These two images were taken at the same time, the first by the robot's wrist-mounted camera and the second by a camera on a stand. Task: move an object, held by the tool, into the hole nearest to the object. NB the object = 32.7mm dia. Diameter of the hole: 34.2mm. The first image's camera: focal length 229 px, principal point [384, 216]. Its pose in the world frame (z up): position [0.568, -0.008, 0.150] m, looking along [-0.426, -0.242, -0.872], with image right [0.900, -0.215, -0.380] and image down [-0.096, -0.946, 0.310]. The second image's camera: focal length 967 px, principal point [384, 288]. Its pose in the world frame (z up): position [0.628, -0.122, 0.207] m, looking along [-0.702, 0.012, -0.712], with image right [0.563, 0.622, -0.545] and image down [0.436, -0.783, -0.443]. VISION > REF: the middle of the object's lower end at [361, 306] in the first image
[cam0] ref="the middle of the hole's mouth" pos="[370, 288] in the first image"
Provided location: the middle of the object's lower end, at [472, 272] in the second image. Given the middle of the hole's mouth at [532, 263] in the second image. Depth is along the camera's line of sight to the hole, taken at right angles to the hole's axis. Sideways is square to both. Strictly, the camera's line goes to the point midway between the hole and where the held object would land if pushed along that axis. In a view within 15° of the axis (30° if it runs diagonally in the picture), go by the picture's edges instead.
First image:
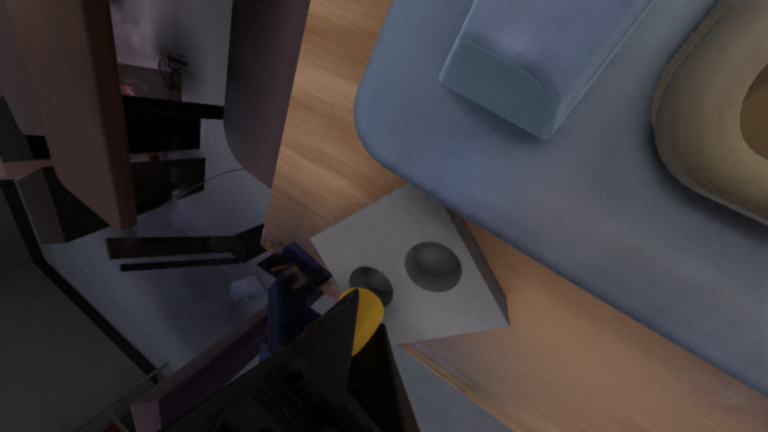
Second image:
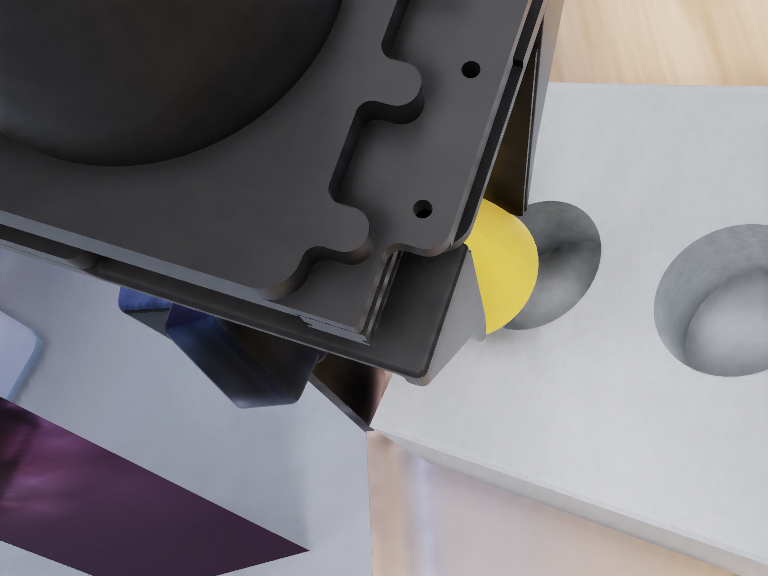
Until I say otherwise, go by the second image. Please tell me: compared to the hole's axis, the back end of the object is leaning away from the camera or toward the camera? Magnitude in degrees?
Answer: Toward, 10°
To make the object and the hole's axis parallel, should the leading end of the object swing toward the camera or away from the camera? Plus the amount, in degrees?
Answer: Toward, 10°
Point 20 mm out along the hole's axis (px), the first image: [356, 306]
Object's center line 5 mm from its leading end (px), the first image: [359, 311]
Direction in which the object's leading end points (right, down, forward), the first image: [0.21, -0.32, 0.93]
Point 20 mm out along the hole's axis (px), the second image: [492, 221]
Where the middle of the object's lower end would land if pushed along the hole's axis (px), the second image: [487, 286]
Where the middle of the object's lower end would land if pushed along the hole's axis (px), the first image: [366, 300]
